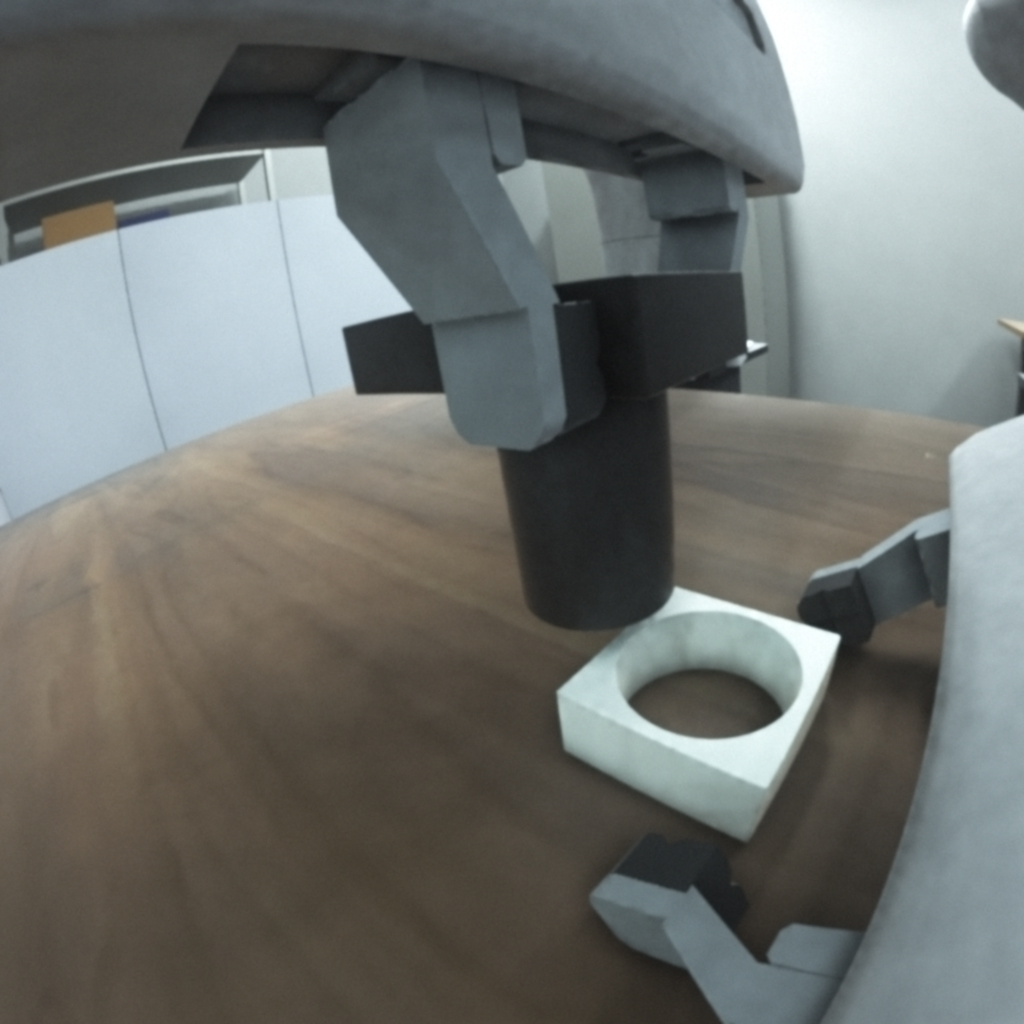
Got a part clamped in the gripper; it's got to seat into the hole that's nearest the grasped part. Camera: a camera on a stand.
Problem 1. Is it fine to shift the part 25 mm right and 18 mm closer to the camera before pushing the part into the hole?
Yes. It's already straight, so go ahead.
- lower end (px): (598, 586)
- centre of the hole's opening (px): (710, 666)
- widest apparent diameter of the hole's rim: 188 px
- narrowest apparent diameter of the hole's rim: 128 px
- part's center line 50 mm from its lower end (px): (575, 372)
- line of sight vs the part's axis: 57°
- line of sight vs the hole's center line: 48°
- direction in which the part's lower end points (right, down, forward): [0.16, 0.91, 0.39]
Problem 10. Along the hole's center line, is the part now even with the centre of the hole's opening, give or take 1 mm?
no
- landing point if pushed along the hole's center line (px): (601, 619)
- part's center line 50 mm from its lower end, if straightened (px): (578, 372)
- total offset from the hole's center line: 31 mm
